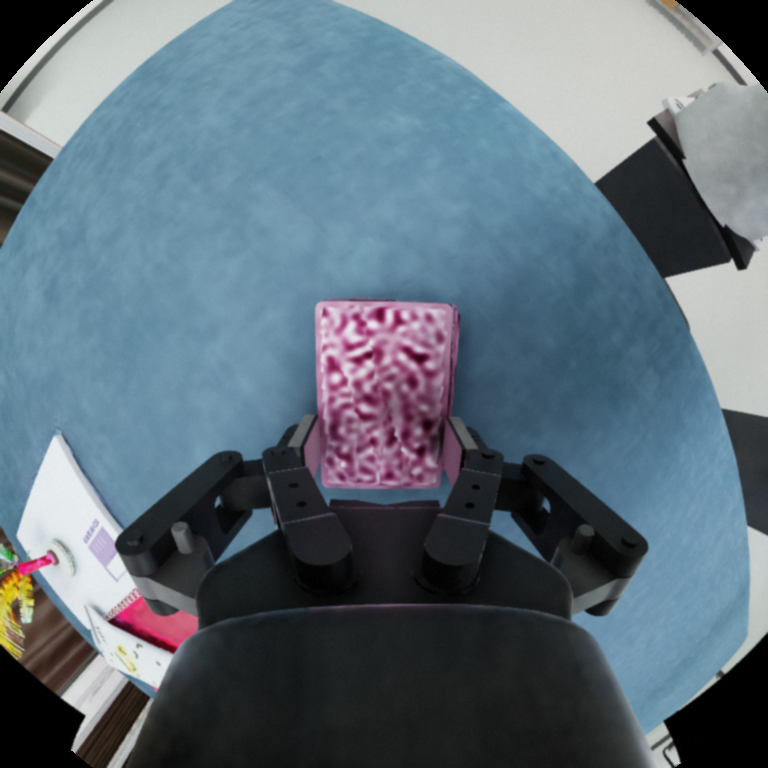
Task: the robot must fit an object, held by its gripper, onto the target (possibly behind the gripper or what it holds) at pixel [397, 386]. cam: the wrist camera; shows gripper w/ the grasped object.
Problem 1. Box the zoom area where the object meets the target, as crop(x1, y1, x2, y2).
crop(280, 300, 610, 630)
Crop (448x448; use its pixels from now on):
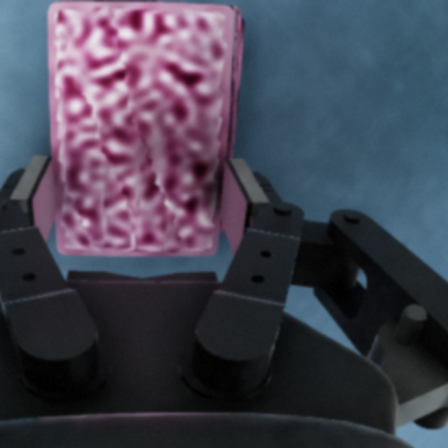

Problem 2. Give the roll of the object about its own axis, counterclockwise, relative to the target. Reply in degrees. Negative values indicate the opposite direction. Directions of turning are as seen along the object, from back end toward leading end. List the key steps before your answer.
Across its leading end, its midline runs from [55, 130] to [227, 136]
Matched to the target, that would run from [55, 128] to [227, 137]
So it's rolled about 1° counterclockwise
=> +1

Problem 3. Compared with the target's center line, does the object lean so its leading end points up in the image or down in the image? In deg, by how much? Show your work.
Leading end at [142, 133]
10 mm back along its center line: [142, 142]
If it were straight, that would be at [142, 137]
The difference has a component of 5.0 px down in the image
At about 3.07 px/mm, that's 5.0 / 3.07 = 1.6 mm
Its back end leans asin(1.6 / 10) = 9° that way, so its leading end points up in the image
=> Up, 9°

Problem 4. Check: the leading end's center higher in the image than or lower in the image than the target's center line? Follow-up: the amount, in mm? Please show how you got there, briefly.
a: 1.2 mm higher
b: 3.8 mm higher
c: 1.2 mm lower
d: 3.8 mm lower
Leading end at [142, 133], target at [159, 117]
Gap along the axis ≈ 17.6 mm
Pushed straight on, it lands at [141, 127]
Its miss has a component of 9.8 px down in the image
Scale that way ≈ 2.6 px/mm
Offset = 9.8 / 2.6 = 3.8 mm
=> d

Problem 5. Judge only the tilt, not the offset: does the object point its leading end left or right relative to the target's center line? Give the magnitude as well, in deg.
Left, 1°

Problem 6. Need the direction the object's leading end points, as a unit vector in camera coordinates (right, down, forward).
[-0.02, -0.24, 0.97]

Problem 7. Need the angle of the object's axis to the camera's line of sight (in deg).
17°
